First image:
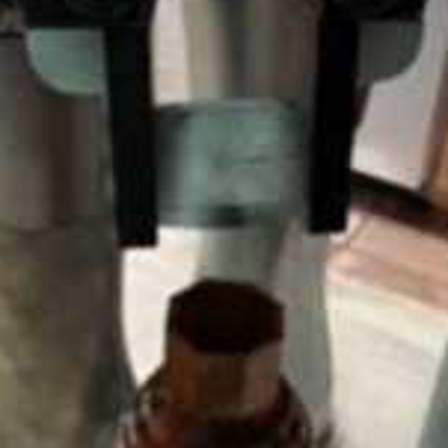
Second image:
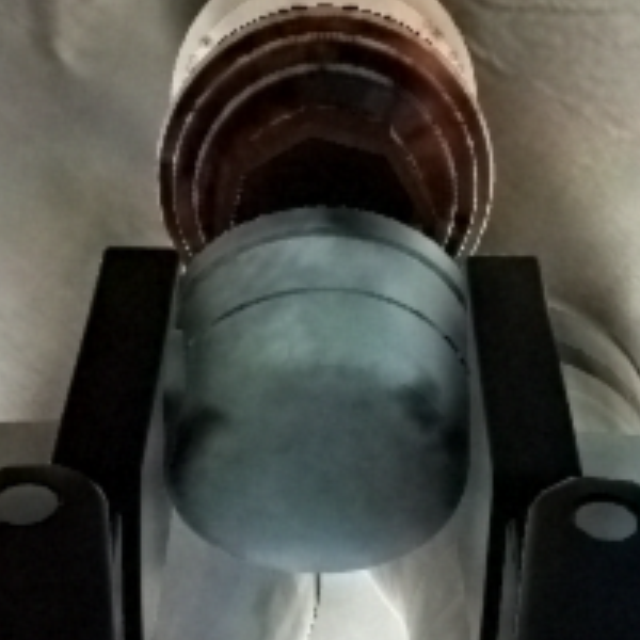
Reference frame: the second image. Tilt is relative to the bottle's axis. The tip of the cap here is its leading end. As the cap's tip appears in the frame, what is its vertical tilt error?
Tip tilted up
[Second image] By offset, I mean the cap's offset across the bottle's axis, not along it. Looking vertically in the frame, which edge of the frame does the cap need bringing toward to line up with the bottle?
The top edge
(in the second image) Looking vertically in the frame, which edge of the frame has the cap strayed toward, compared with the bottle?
The bottom edge
